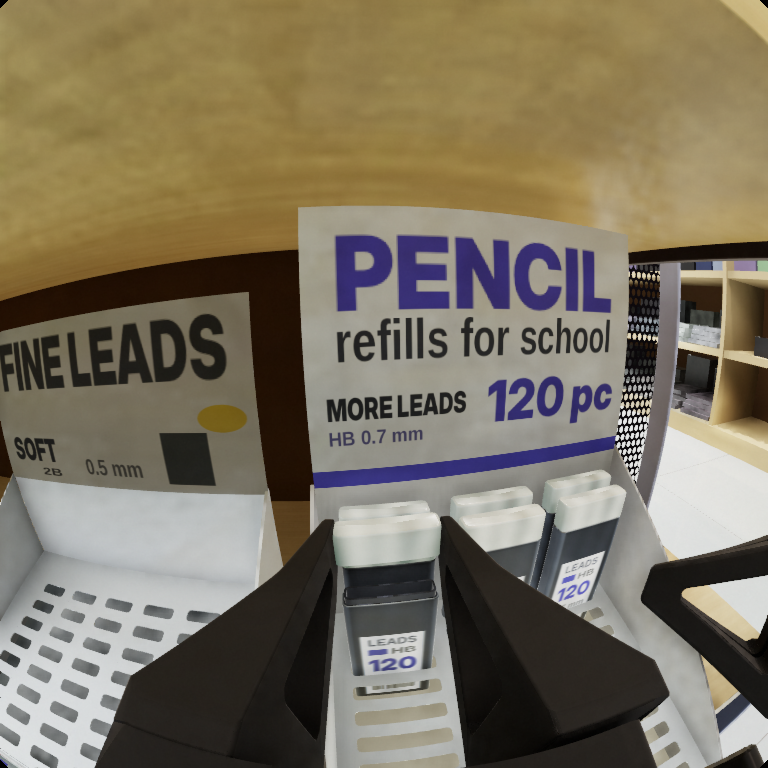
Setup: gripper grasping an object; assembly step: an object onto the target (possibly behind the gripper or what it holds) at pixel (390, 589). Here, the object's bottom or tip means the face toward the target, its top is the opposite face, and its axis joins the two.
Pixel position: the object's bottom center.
[387, 554]
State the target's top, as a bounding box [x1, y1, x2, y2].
[344, 579, 435, 600]
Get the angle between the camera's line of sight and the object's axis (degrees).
49°
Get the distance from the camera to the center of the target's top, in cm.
12.8 cm
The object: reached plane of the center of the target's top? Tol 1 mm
No
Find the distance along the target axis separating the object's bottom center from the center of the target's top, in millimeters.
16 mm
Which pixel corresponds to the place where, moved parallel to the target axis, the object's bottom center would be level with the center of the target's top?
[388, 590]
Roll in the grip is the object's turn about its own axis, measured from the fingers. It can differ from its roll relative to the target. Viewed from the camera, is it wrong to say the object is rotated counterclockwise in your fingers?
No
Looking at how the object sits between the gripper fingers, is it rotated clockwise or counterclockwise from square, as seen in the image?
Counterclockwise
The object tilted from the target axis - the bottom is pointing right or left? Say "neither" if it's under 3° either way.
neither
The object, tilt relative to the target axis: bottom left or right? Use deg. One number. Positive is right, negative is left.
1
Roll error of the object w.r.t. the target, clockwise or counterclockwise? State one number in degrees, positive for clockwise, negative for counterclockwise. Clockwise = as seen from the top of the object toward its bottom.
-1
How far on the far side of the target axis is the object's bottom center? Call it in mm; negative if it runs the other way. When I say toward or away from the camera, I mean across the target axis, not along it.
0
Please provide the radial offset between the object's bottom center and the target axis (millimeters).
1 mm
